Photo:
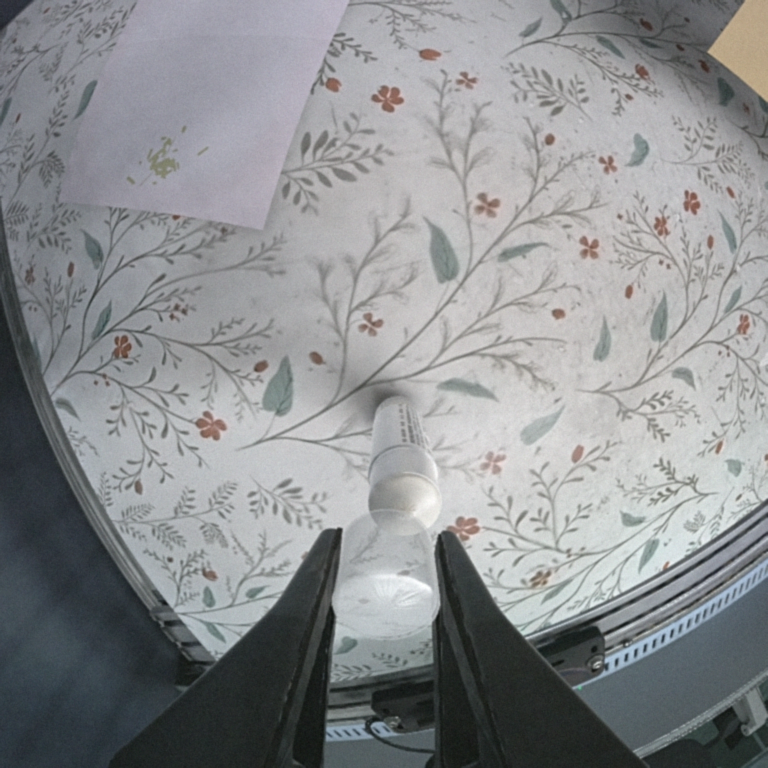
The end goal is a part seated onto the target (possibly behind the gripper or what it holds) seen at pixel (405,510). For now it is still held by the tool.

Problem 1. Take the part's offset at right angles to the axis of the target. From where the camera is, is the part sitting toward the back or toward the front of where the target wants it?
back
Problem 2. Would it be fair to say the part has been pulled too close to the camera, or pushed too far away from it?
pushed
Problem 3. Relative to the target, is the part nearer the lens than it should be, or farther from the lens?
Farther
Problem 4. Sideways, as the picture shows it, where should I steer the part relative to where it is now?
Further right
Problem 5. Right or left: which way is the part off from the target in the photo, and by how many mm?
Left, 6 mm
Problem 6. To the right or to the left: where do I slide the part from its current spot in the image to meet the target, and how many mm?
To the right, 6 mm
